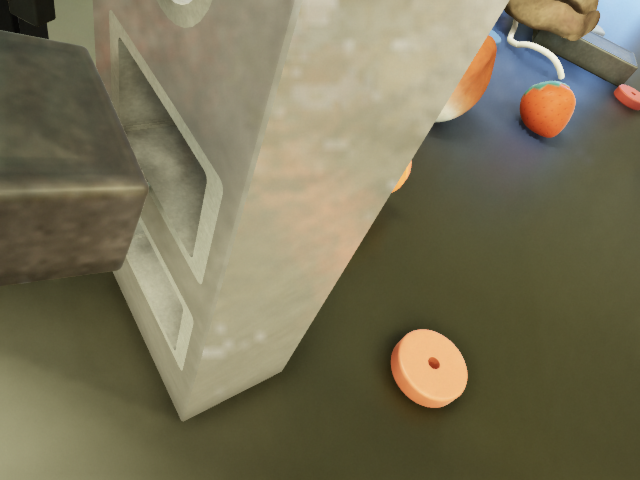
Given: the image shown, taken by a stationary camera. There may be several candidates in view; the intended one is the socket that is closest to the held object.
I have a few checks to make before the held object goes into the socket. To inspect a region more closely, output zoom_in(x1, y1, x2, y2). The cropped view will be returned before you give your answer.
zoom_in(0, 0, 390, 390)
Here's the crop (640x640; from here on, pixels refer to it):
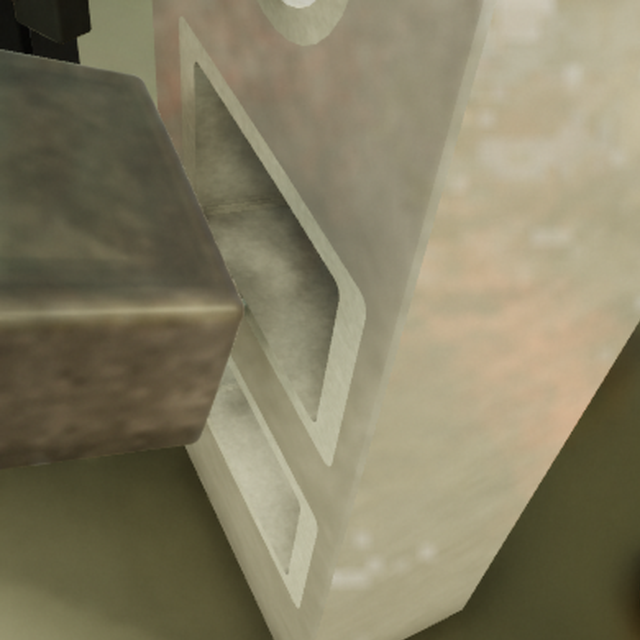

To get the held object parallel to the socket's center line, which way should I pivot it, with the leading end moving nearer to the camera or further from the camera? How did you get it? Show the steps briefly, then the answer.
If it were straight, the held object would be seen about 78° from end-on
It's seen about 71° from end-on
Its tail end leans 78 - 71 = 7° nearer to the camera, so its leading end points further from the camera
Answer: Nearer

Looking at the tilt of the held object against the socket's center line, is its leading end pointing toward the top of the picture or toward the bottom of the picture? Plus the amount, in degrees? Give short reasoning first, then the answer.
Leading end at (173, 256)
20 mm back along its center line: (15, 252)
If it were straight, that would be at (19, 281)
The difference has a component of 29.9 px toward the top of the picture
At about 7.85 px/mm, that's 29.9 / 7.85 = 3.8 mm
Its tail end leans asin(3.8 / 20) = 11° that way, so its leading end points toward the bottom of the picture
Answer: Down, 11°

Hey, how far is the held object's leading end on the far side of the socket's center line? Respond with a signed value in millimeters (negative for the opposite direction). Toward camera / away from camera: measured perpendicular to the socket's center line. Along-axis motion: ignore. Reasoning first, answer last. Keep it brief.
Leading end at (173, 256), socket at (255, 242)
Gap along the axis ≈ 11.7 mm
Pushed straight in, it lands at (251, 244)
Its miss has a component of 4.2 px further from the camera
Scale that way ≈ 2.02 px/mm
Offset = 4.2 / 2.02 = 2.1 mm
Answer: 2.1

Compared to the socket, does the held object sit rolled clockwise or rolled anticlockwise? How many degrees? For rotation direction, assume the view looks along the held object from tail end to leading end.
Clockwise, 1°

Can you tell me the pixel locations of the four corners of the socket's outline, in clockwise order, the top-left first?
(193, 55), (341, 287), (315, 427), (195, 211)

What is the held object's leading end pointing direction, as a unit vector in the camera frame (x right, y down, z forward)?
[0.73, -0.09, 0.68]
